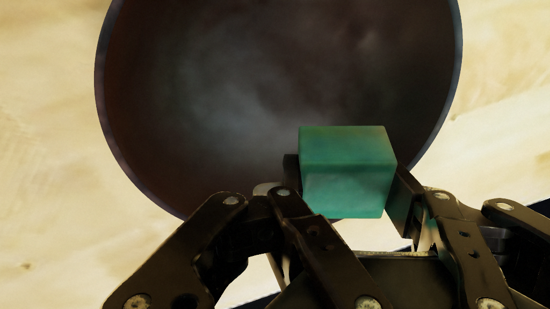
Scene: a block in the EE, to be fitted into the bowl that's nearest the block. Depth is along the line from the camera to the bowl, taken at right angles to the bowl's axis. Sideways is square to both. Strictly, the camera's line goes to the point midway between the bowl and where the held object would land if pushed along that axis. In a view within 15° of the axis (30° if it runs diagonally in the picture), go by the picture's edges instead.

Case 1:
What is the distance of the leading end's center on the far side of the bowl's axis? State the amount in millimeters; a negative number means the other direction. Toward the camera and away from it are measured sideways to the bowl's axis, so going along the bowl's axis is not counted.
29.3
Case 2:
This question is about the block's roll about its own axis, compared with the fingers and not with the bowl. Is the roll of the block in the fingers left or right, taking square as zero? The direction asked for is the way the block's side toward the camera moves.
left
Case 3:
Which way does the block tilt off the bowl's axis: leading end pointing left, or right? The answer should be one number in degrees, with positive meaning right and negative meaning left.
13.1
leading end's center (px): (337, 154)
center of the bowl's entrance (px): (293, 113)
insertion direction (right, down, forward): [-0.19, -0.57, 0.80]
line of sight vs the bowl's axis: 31.5°
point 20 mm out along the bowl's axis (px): (304, 135)
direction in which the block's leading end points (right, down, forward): [0.01, -0.67, 0.75]
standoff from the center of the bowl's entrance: 6.9 mm
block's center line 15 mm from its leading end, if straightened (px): (348, 172)
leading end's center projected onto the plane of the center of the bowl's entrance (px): (332, 146)
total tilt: 13.2°
